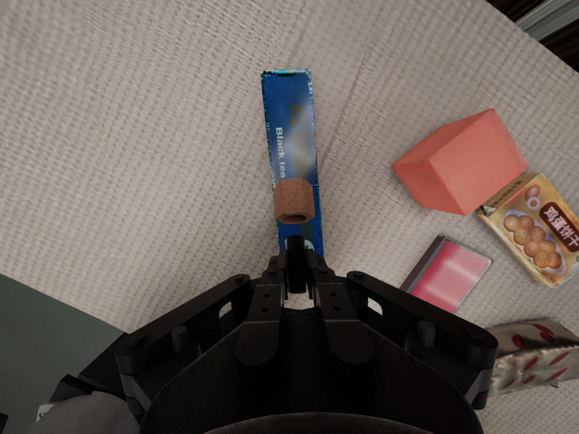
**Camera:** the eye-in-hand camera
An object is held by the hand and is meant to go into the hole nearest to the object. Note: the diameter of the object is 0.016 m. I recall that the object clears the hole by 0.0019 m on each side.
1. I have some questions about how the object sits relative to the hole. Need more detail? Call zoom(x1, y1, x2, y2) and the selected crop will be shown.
zoom(220, 190, 340, 310)
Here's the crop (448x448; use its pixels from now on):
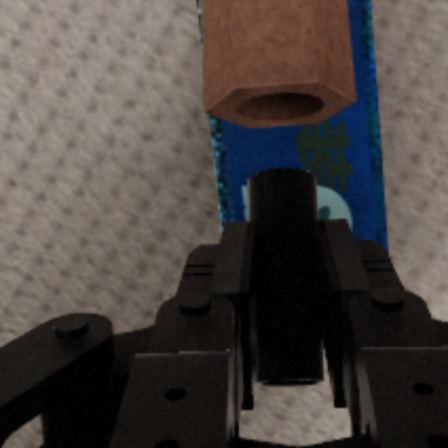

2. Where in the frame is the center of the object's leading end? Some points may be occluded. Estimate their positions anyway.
(281, 180)

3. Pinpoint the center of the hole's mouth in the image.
(280, 107)

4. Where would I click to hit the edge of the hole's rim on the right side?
(324, 104)

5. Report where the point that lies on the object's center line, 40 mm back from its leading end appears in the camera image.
(289, 362)

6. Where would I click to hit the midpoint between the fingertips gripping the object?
(287, 275)

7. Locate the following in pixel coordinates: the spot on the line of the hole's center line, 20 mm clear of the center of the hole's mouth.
(285, 195)

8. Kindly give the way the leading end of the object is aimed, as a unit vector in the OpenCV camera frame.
[-0.02, -0.88, 0.47]

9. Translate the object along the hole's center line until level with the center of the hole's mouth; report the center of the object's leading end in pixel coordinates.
(278, 122)

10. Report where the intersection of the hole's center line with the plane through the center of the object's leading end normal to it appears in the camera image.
(283, 169)

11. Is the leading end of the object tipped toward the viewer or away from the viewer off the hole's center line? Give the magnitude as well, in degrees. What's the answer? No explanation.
away, 8.8°

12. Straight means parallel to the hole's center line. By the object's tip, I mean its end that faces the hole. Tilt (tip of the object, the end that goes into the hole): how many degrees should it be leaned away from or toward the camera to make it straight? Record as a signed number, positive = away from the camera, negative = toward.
-8.8°

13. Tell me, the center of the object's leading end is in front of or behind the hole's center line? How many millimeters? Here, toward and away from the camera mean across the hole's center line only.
behind, 10.9 mm

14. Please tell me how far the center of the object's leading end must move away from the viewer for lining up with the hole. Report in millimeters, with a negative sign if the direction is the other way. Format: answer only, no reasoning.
-10.9
